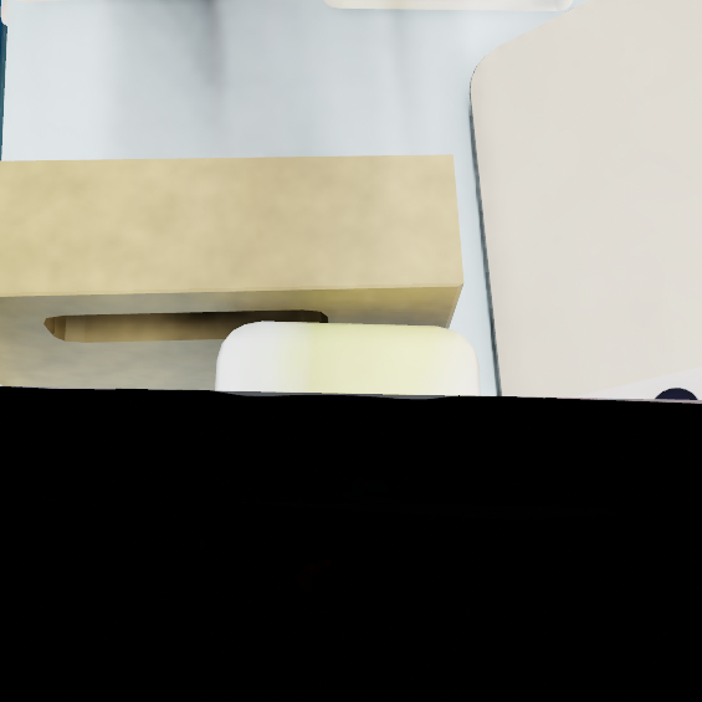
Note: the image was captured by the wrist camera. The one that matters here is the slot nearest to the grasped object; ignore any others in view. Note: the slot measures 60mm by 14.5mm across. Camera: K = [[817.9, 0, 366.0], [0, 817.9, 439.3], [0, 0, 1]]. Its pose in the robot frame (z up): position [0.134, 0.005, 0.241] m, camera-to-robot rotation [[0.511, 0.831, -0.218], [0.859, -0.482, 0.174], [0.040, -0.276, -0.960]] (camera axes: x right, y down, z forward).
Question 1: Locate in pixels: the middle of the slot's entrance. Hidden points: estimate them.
(189, 326)

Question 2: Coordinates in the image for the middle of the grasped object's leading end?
(349, 327)

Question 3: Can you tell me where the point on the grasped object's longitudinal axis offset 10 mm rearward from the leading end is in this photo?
(349, 371)

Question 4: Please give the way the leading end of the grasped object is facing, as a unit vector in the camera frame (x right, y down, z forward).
[0.01, -0.96, 0.28]

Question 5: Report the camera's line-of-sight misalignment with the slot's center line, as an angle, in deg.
66

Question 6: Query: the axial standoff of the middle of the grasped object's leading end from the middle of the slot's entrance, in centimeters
0.3

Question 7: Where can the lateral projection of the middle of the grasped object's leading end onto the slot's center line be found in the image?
(189, 339)

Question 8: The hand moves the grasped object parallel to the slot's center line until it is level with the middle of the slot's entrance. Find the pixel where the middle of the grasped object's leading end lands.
(349, 314)

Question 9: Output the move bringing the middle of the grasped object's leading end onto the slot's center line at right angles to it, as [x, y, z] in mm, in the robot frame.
[-16.3, -30.3, -4.2]

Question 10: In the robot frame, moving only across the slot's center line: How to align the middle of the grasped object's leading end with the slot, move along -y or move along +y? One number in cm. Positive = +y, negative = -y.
-3.0

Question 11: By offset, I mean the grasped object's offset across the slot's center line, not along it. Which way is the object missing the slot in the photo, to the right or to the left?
It's missing it to the right.

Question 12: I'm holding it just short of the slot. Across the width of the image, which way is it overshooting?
To the right.

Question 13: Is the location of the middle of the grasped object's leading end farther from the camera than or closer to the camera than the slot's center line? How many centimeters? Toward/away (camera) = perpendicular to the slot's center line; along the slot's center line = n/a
0.7 cm closer

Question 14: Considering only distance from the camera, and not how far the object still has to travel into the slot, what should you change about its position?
Move it farther from the camera

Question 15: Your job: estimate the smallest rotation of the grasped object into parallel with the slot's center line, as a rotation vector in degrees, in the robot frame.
[0, 0, 3]

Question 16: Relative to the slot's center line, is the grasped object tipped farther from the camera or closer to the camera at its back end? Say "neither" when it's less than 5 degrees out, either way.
neither

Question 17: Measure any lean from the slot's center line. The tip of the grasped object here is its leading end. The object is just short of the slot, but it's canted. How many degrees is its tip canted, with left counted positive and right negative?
-3°

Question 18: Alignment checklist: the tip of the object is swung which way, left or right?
right
